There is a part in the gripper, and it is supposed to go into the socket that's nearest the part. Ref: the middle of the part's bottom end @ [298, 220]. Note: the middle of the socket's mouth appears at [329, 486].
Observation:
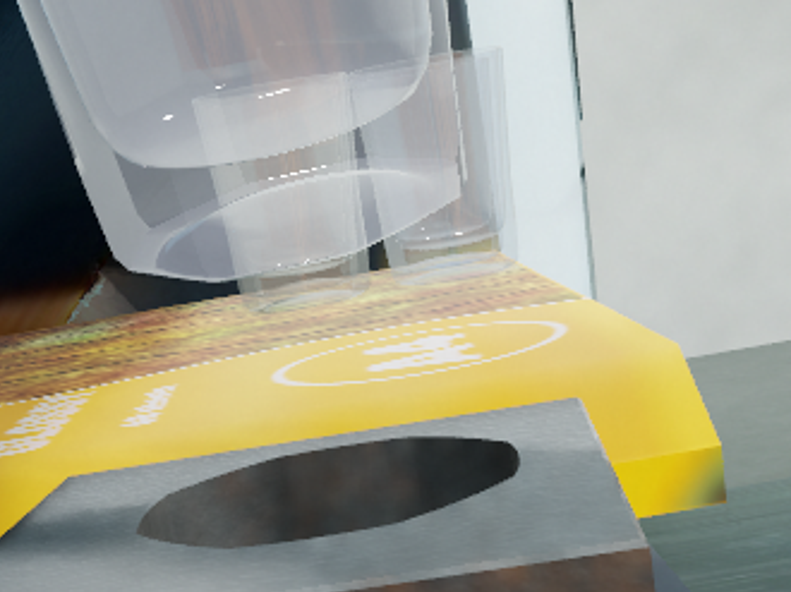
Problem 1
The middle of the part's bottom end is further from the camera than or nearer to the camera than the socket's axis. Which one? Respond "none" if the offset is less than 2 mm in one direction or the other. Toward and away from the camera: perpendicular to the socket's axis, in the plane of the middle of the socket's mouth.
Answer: further
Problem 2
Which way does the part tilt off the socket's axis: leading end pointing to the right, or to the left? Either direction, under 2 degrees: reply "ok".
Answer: right
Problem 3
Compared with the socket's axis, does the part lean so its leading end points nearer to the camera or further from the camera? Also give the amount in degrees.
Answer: further, 13 degrees
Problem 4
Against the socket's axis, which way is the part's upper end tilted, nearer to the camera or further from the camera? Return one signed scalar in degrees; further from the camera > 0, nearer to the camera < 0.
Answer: -13
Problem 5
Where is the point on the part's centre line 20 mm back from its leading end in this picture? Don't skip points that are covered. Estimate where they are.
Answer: [252, 44]
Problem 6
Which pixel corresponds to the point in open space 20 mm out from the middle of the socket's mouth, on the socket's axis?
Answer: [298, 316]
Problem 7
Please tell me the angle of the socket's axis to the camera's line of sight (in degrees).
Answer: 77 degrees
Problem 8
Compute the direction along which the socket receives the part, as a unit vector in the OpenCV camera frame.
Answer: [0.17, 0.94, 0.29]
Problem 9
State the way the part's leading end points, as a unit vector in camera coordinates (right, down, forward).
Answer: [0.22, 0.84, 0.50]
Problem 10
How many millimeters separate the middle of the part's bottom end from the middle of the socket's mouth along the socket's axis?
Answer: 30.1 mm
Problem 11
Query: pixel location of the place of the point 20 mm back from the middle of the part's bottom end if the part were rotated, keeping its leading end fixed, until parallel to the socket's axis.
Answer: [265, 40]
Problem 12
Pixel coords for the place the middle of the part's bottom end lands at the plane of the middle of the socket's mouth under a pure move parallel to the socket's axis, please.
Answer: [343, 469]
